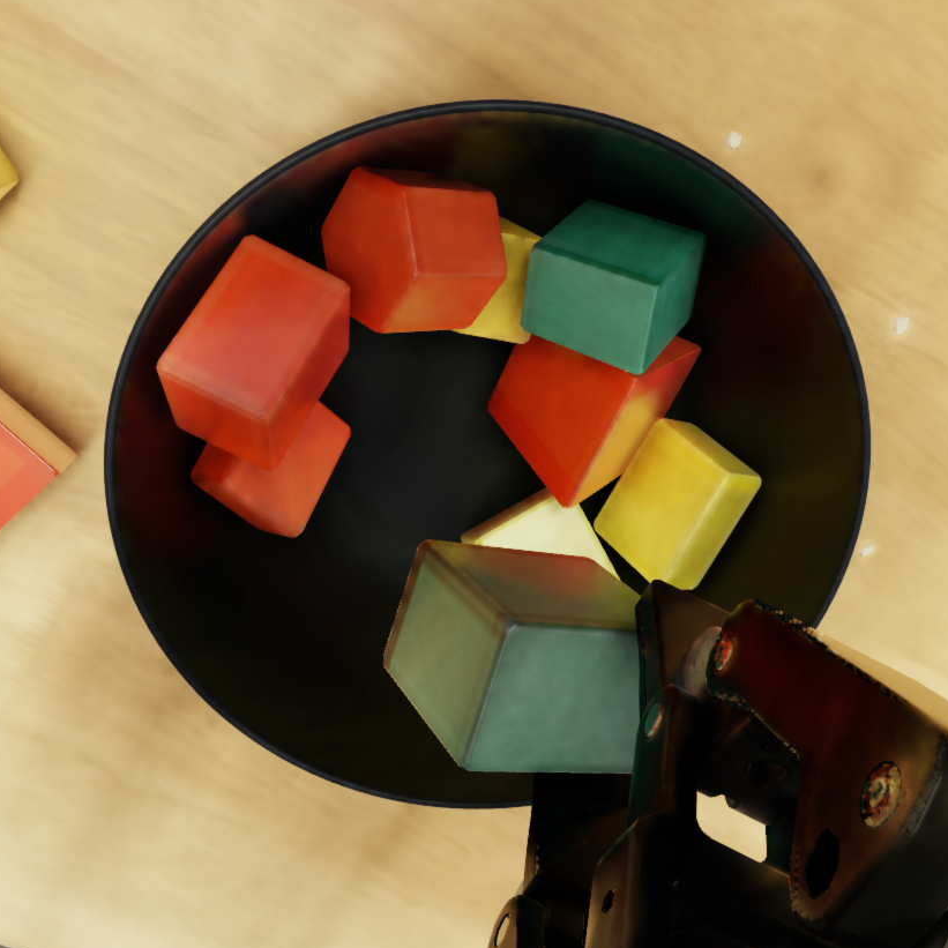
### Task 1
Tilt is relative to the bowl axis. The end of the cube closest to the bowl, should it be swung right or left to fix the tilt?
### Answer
It should be swung right.
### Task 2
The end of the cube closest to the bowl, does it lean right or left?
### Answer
It leans left.
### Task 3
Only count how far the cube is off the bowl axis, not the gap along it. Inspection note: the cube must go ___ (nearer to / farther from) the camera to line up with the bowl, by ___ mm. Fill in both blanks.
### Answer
Nearer to, 11.0 mm
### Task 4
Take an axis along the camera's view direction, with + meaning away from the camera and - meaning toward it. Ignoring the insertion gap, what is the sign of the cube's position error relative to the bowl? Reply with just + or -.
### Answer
+
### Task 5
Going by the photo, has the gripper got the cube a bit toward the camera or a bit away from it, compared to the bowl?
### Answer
A bit away from the camera, 11.0 mm.
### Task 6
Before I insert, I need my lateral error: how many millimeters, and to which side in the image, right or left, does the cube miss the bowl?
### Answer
4.7 mm, left
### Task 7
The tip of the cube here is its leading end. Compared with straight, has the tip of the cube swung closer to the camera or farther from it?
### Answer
closer
